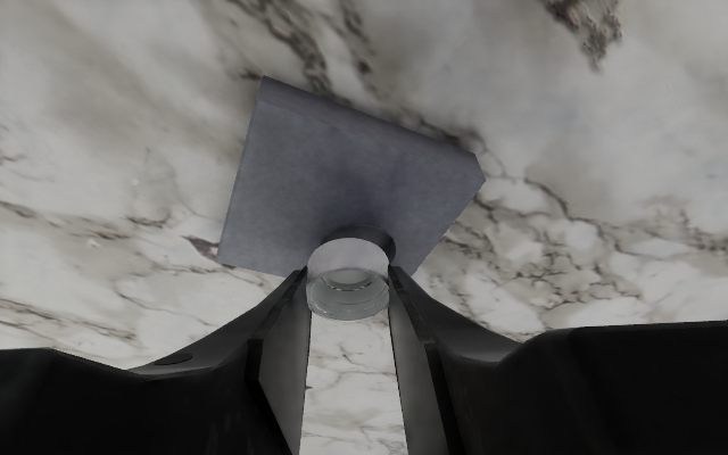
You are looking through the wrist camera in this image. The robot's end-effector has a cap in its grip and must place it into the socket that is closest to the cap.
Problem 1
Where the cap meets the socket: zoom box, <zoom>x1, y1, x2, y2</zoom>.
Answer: <zoom>260, 150, 430, 320</zoom>
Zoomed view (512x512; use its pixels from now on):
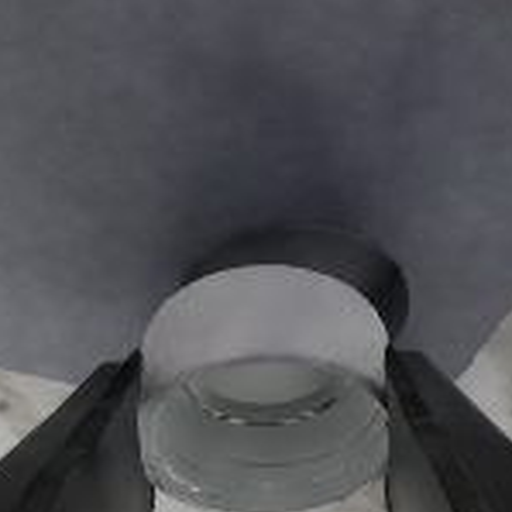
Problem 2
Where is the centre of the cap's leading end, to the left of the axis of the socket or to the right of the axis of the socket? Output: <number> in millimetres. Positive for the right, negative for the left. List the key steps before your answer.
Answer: Leading end at (265, 345), socket at (292, 308)
Gap along the axis ≈ 13.4 mm
Pushed straight in, it lands at (264, 268)
Its miss has a component of 26.3 px to the left
Scale that way ≈ 7.52 px/mm
Offset = 26.3 / 7.52 = 3.5 mm
Answer: -3.5
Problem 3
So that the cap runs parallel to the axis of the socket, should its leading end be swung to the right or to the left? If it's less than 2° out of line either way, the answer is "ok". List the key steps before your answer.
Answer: Leading end at (265, 345)
10 mm back along its center line: (267, 410)
If it were straight, that would be at (266, 410)
The difference has a component of 0.9 px to the right
At about 8.57 px/mm, that's 0.9 / 8.57 = 0.1 mm
Its tail end leans asin(0.1 / 10) = 1° that way, so its leading end points to the left
Answer: ok
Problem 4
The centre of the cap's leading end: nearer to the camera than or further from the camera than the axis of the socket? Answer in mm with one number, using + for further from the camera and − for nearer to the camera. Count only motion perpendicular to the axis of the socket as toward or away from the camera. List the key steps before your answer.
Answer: Leading end at (265, 345), socket at (292, 308)
Gap along the axis ≈ 13.4 mm
Pushed straight in, it lands at (264, 268)
Its miss has a component of 40.6 px nearer to the camera
Scale that way ≈ 5.2 px/mm
Offset = 40.6 / 5.2 = 7.8 mm
Answer: -7.8
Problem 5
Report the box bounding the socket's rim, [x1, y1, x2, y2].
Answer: [174, 222, 409, 383]
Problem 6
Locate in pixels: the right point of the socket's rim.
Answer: (409, 305)
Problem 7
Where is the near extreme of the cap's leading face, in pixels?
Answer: (262, 259)
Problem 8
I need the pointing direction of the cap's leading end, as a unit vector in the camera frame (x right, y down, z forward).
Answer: [-0.05, -0.68, 0.73]
